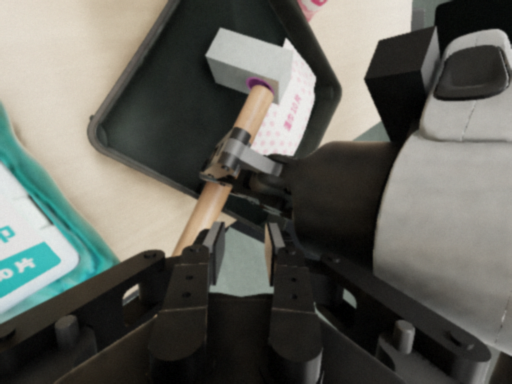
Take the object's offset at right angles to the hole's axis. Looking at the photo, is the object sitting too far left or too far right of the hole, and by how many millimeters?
Too far right, 5 mm
